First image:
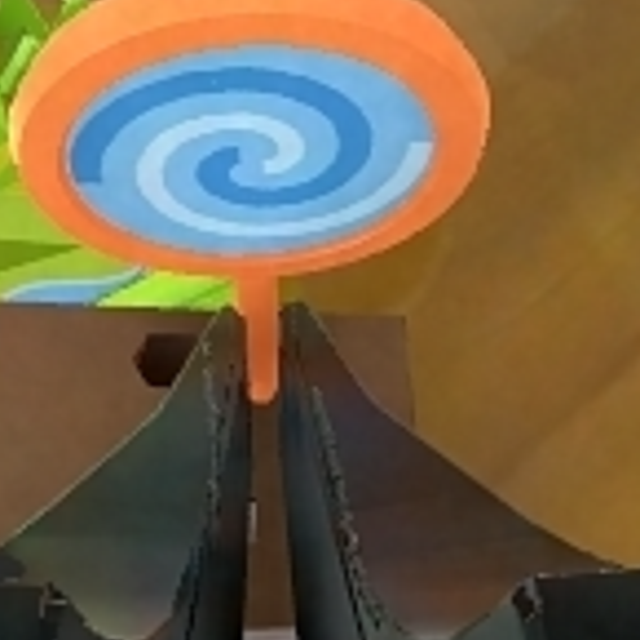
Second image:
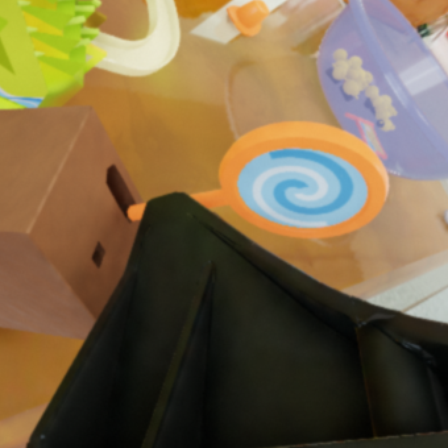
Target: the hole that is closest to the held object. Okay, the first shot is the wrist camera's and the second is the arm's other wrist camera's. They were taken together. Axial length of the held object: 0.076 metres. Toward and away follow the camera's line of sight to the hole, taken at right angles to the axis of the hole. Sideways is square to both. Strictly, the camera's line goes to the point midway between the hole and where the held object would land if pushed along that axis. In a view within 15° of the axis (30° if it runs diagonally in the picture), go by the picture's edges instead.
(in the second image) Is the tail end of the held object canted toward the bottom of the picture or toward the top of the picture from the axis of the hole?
Up
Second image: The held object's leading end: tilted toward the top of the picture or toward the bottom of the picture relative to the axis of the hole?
Down
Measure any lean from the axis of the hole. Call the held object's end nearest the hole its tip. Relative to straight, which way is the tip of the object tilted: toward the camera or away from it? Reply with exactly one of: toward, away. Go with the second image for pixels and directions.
away
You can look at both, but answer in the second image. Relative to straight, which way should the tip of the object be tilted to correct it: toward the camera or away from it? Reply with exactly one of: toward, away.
toward
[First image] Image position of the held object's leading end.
(259, 389)
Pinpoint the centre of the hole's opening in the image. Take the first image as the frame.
(228, 363)
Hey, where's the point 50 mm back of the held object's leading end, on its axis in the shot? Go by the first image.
(251, 167)
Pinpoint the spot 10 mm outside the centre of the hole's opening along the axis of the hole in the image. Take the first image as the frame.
(241, 333)
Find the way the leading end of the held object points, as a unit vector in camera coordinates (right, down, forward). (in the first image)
[0.04, 0.58, 0.81]
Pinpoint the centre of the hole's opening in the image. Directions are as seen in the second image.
(122, 194)
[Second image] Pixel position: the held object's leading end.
(129, 213)
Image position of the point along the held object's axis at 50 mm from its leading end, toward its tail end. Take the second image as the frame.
(285, 186)
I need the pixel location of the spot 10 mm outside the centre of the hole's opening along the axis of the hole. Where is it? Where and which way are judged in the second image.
(151, 195)
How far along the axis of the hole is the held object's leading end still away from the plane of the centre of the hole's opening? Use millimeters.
2.7 mm
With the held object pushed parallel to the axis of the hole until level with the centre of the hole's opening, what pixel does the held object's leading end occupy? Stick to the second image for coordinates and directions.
(121, 213)
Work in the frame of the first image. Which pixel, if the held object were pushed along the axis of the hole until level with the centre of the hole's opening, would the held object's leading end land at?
(255, 396)
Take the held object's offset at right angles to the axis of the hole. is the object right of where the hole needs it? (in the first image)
yes
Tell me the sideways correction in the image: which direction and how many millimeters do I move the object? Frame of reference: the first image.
Left, 5.1 mm
